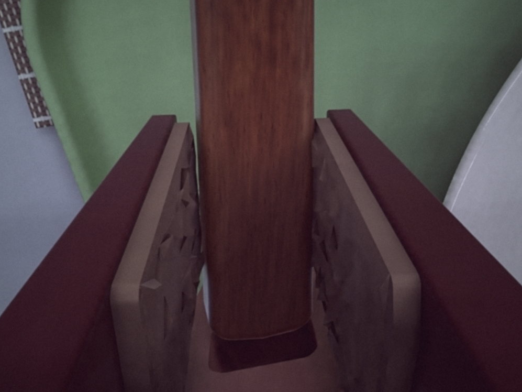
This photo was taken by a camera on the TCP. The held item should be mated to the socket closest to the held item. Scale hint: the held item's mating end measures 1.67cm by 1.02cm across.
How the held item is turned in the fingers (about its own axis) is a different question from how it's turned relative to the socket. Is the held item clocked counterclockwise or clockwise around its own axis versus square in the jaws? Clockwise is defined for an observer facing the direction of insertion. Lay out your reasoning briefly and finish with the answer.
Across its leading end, its midline runs from (216, 331) to (299, 318)
Square in the fingers, that would run from (216, 326) to (300, 323)
So it's rolled about 11° counterclockwise
=> Counterclockwise

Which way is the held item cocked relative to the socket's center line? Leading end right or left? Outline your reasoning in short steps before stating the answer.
Leading end at (258, 324)
30 mm back along its center line: (253, 152)
If it were straight, that would be at (214, 157)
The difference has a component of 39.0 px right
At about 7.01 px/mm, that's 39.0 / 7.01 = 5.6 mm
Its rear end leans asin(5.6 / 30) = 11° that way, so its leading end points left
=> Left

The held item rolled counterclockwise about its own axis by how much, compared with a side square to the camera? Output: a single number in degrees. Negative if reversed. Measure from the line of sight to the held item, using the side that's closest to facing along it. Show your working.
Across its leading end, its midline runs from (216, 331) to (299, 318)
Square to the camera, that would run from (216, 326) to (300, 323)
So it's rolled about 12° counterclockwise
=> 12

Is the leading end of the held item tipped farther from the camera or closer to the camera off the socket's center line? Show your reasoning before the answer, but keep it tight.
If it were straight, the held item would be seen about 53° from end-on
It's seen about 52° from end-on
Its rear end leans 53 - 52 = 1° closer to the camera, so its leading end points farther from the camera
=> Farther

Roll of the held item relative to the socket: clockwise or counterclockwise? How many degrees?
Counterclockwise, 11 degrees

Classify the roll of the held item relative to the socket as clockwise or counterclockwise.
Counterclockwise

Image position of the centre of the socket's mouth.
(261, 340)

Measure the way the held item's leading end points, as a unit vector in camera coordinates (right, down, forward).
[0.03, 0.92, 0.38]

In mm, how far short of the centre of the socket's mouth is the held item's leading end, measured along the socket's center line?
3.9 mm

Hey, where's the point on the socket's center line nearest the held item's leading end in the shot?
(256, 322)

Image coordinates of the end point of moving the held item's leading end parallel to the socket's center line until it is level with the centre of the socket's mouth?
(263, 343)

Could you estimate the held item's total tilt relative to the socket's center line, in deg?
11 degrees
